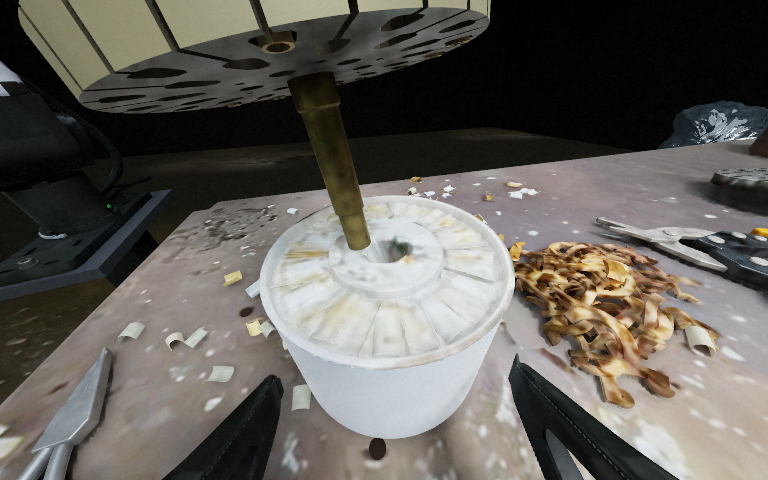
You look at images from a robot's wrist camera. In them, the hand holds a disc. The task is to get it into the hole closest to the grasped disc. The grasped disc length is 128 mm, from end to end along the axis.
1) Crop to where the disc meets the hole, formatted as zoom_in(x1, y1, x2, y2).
zoom_in(290, 140, 430, 280)
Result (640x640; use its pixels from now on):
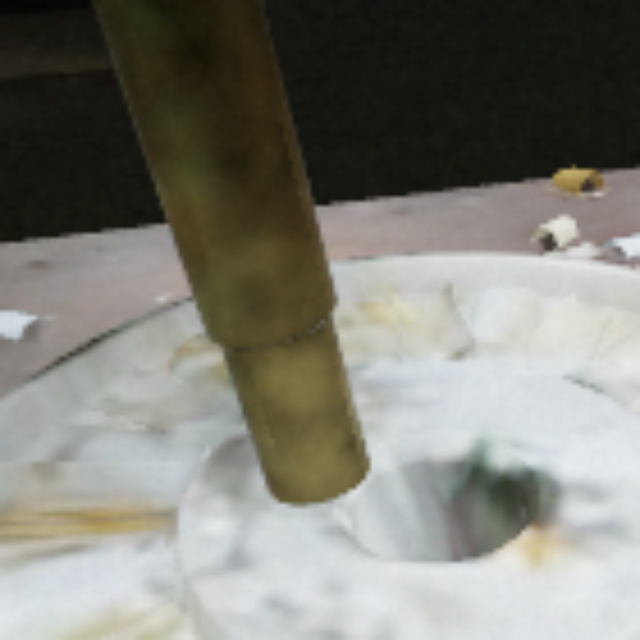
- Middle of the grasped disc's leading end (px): [319, 475]
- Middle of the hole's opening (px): [435, 493]
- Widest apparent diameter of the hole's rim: 202 px
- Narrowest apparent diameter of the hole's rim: 125 px
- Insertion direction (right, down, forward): [0.04, 0.80, 0.59]
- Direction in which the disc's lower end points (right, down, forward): [0.19, 0.83, 0.52]
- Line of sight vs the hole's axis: 52 degrees
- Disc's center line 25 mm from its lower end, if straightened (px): [295, 294]
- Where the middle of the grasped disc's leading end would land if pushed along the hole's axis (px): [322, 496]

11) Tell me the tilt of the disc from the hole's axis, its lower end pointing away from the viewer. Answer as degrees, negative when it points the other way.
-5

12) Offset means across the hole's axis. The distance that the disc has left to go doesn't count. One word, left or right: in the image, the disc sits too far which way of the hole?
left

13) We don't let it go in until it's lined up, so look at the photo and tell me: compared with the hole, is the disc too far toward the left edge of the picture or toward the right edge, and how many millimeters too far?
Toward the left edge, 14.2 mm

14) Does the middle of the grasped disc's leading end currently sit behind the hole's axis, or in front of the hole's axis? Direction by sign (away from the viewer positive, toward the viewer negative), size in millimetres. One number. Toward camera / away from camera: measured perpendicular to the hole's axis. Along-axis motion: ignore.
1.4
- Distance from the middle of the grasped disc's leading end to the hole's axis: 14.3 mm
